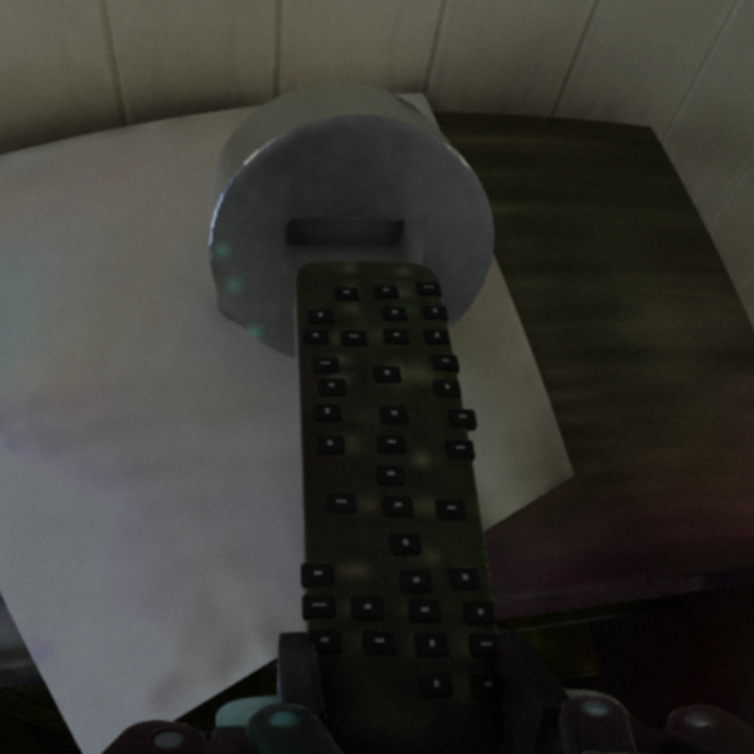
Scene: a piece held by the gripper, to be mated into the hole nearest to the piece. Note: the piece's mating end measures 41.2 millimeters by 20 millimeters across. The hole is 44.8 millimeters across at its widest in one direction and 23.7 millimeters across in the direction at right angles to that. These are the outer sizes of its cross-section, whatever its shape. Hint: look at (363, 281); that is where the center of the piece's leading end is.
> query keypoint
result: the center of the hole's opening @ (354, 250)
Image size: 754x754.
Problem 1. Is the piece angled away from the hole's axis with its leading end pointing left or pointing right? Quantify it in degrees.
8° right
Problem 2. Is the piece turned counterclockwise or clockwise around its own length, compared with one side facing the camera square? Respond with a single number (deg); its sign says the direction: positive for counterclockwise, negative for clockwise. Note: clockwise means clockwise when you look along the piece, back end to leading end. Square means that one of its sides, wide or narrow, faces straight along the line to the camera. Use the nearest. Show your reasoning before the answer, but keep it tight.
Across its leading end, its midline runs from (305, 280) to (420, 283)
Square to the camera, that would run from (305, 287) to (421, 276)
So it's rolled about 10° clockwise
=> -10
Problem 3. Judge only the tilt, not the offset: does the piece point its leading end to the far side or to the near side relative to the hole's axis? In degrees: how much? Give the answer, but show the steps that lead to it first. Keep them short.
If it were straight, the piece would be seen about 29° from end-on
It's seen about 43° from end-on
Its back end leans 43 - 29 = 14° to the far side, so its leading end points to the near side
=> 14° to the near side
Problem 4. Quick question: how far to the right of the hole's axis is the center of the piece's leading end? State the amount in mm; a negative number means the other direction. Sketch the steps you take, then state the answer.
Leading end at (363, 281), hole at (354, 250)
Gap along the axis ≈ 21.6 mm
Pushed straight in, it lands at (353, 251)
Its miss has a component of 1.5 px left
Scale that way ≈ 3.14 px/mm
Offset = 1.5 / 3.14 = 0.5 mm
=> -0.5
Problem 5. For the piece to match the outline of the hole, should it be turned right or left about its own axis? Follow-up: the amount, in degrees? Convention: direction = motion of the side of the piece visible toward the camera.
1° right
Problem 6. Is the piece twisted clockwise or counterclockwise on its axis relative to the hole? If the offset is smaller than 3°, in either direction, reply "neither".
neither
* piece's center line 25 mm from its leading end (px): (370, 341)
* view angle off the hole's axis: 26°
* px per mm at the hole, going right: 3.1
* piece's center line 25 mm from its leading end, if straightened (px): (376, 323)
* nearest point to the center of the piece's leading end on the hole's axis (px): (364, 280)
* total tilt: 16°
